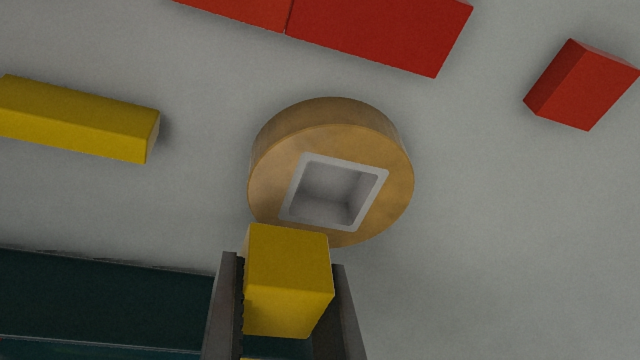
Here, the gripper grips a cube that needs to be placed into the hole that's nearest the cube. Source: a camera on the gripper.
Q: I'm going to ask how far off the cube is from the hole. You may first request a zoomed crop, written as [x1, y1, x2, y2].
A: [140, 50, 450, 360]
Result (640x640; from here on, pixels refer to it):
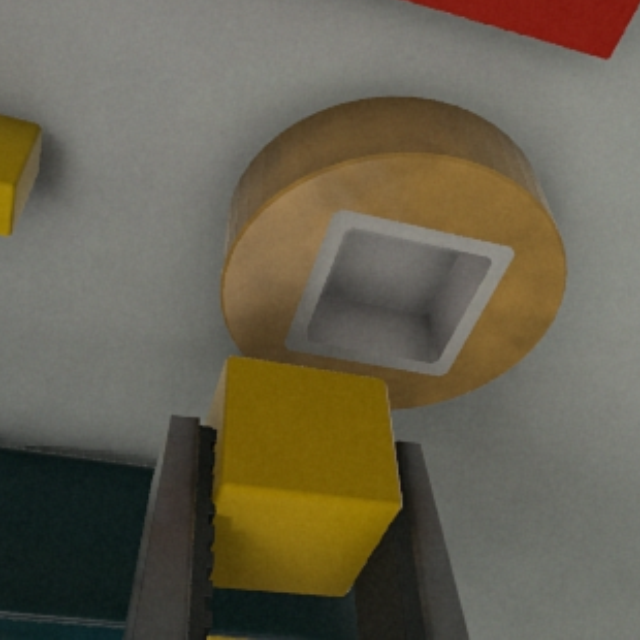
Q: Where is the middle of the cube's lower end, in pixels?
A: (287, 416)
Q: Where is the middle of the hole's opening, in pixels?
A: (395, 300)
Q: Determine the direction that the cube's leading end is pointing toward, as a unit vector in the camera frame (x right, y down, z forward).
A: [-0.09, -0.66, 0.74]
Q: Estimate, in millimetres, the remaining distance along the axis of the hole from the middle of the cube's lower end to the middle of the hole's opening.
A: 28.3 mm
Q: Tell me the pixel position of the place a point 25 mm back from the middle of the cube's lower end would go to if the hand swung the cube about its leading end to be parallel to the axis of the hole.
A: (286, 538)
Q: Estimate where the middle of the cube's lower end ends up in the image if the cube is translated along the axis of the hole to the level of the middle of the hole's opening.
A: (287, 310)
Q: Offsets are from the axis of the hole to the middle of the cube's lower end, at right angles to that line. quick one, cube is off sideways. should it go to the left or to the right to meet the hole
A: to the right
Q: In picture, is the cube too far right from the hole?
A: No
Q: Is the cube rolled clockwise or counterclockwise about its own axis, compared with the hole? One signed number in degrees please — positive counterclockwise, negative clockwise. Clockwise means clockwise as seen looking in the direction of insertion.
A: 0
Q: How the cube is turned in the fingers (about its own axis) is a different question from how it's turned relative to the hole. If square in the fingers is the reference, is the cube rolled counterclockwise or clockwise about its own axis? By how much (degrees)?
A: 0°
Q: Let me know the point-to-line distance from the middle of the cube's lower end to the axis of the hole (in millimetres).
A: 22.8 mm
